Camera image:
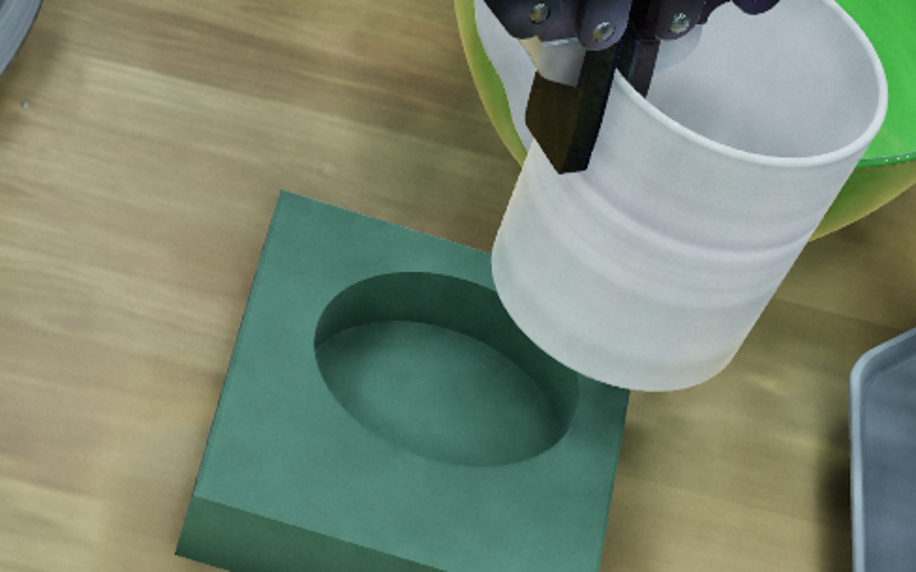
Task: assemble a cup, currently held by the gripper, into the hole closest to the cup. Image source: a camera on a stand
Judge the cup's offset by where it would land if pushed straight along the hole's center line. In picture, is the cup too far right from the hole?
Yes
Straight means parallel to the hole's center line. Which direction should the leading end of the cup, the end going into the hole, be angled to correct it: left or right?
right
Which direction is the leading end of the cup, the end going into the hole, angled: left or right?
left
